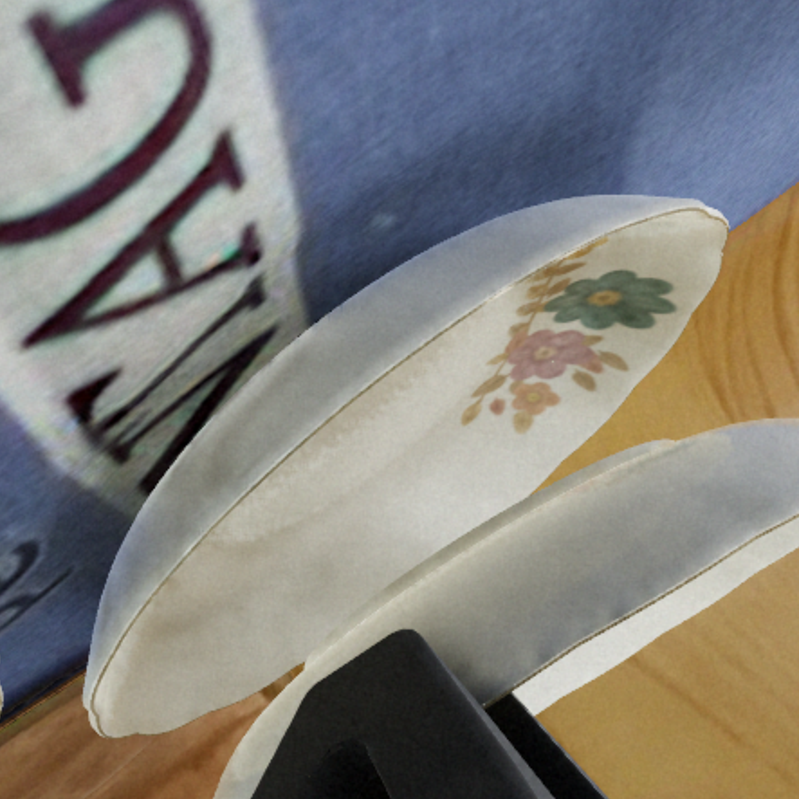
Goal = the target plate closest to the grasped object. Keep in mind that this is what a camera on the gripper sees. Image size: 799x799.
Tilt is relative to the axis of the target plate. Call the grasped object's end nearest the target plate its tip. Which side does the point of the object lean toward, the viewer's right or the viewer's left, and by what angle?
The viewer's right, 8°

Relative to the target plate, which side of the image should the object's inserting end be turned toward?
Left
